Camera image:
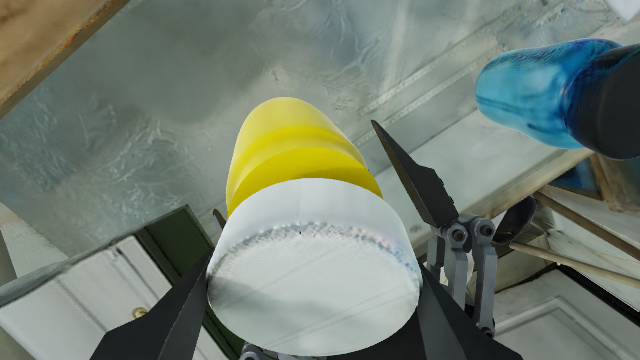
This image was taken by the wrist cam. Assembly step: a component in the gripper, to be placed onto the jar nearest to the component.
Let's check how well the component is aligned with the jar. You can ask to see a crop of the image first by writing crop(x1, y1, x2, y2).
crop(220, 20, 560, 360)
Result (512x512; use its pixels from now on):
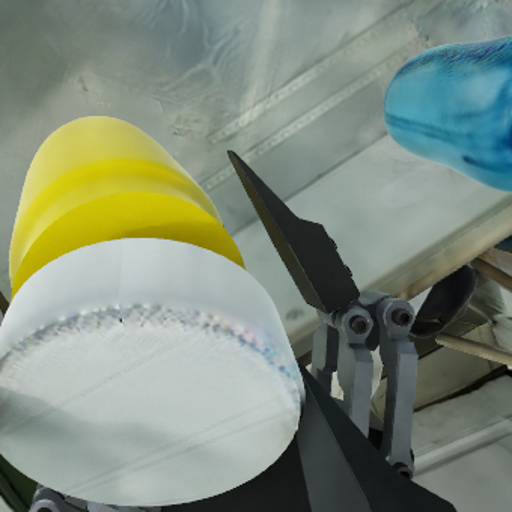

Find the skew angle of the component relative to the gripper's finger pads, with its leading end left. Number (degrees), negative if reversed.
+0.3

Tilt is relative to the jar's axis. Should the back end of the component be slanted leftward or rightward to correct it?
It should be slanted rightward.

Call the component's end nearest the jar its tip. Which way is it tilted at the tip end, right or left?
right

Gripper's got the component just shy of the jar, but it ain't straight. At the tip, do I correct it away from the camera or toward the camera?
Away

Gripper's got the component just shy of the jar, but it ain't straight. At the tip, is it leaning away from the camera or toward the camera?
Toward

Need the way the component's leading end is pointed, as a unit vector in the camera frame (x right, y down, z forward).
[0.00, -0.57, 0.82]

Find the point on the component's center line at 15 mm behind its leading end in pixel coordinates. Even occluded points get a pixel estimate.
(142, 414)

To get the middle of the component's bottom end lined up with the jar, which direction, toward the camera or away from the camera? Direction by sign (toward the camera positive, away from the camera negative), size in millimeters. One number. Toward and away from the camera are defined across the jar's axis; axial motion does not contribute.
+4.3

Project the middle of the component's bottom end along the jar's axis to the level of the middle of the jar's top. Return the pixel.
(134, 325)

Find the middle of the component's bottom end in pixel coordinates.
(142, 352)

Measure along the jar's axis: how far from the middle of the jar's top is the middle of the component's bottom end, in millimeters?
11.2 mm

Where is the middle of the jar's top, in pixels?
(134, 308)
